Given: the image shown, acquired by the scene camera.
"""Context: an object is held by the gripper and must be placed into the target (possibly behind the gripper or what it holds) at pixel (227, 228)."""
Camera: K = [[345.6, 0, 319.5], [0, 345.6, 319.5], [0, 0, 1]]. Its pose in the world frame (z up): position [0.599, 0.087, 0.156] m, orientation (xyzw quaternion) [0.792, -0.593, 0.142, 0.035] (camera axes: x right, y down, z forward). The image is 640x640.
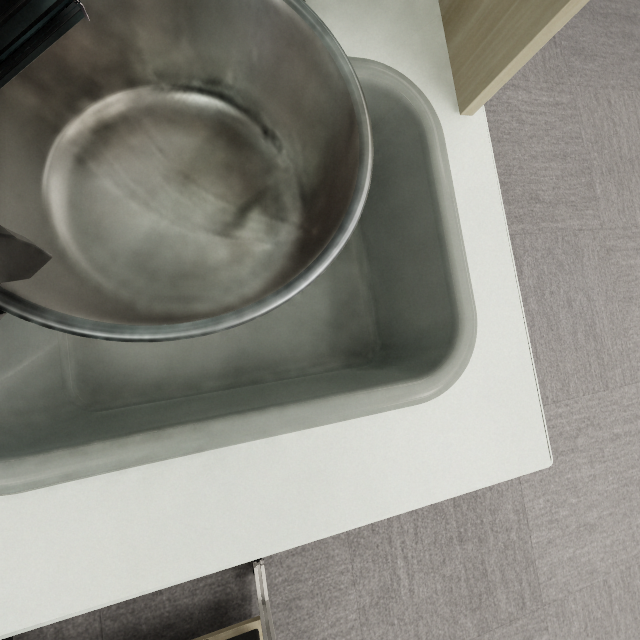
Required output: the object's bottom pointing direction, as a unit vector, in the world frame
[-0.04, -0.06, -1.00]
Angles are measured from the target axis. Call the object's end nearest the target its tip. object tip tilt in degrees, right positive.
2
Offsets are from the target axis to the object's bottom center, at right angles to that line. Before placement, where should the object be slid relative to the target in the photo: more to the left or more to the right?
It should be slid more to the right.
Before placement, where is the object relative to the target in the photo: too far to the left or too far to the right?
It's too far to the left.
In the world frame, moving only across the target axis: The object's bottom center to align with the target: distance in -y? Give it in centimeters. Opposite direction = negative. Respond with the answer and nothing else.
1.60
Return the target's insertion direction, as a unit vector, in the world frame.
[0.00, 0.00, -1.00]
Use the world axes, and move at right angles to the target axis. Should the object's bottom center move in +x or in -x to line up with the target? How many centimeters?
+x, 0.18 cm
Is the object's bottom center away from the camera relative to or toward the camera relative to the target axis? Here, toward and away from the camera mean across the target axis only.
away
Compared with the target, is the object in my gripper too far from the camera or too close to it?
It's too far from the camera.
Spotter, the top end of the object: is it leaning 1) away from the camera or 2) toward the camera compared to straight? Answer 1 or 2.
1
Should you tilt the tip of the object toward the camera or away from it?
away
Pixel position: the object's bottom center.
(185, 206)
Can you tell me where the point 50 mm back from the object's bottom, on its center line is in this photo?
(155, 110)
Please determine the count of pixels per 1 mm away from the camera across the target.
2.2
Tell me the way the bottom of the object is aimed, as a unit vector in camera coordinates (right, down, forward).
[-0.22, 0.17, 0.96]
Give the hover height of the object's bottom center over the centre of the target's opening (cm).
1.21 cm
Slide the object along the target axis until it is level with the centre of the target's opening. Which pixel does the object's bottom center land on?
(188, 218)
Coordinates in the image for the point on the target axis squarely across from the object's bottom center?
(227, 216)
